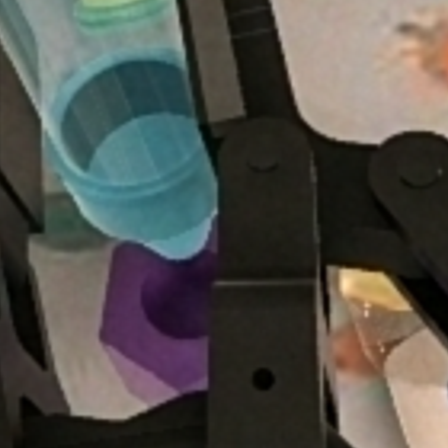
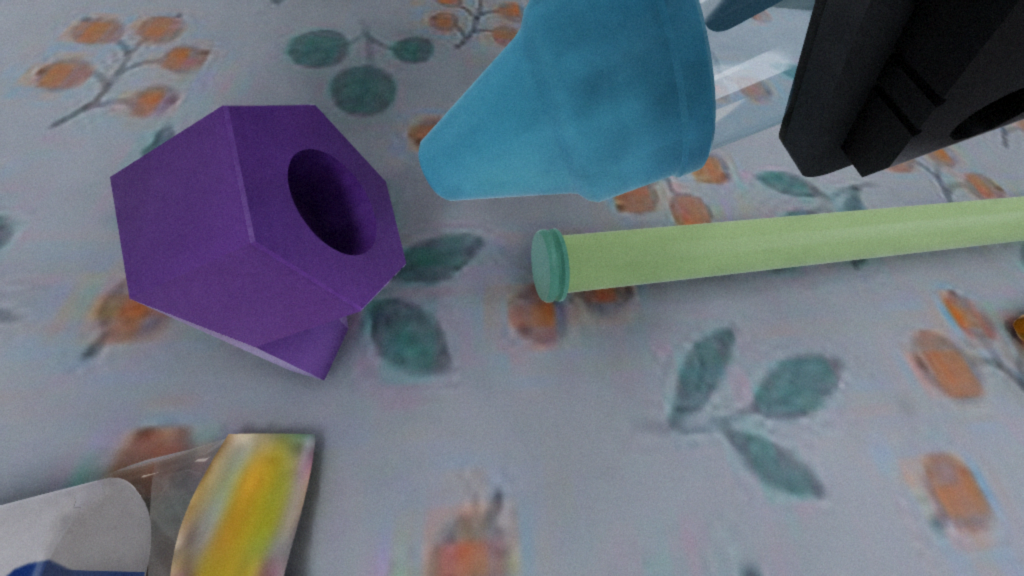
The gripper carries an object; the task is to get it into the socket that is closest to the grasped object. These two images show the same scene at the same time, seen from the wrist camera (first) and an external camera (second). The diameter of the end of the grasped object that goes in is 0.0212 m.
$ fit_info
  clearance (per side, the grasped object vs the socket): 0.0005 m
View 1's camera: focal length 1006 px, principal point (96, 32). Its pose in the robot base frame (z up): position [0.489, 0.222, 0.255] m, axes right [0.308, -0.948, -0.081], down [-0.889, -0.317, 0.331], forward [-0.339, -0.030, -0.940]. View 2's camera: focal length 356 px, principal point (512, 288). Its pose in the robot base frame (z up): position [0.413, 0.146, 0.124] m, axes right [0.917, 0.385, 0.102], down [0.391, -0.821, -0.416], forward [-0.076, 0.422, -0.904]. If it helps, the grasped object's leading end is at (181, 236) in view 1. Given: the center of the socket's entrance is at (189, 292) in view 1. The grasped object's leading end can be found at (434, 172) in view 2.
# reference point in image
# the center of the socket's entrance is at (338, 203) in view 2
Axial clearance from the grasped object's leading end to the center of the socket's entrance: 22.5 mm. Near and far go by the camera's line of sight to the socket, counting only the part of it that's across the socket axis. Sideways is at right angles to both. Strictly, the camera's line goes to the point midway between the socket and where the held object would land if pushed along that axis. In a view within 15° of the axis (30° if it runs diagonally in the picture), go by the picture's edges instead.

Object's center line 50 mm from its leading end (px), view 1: (121, 90)
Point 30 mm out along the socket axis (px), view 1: (161, 222)
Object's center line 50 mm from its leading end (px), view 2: (726, 36)
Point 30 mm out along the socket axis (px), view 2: (467, 144)
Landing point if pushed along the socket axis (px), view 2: (339, 214)
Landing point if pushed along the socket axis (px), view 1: (200, 288)
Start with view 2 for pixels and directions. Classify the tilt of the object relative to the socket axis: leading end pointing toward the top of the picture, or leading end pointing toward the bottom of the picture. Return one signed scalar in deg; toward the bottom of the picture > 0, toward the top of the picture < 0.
1
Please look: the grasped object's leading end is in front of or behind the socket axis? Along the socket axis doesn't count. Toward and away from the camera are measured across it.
In front
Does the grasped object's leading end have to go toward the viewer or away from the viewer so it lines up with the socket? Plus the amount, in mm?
Away, 1.5 mm
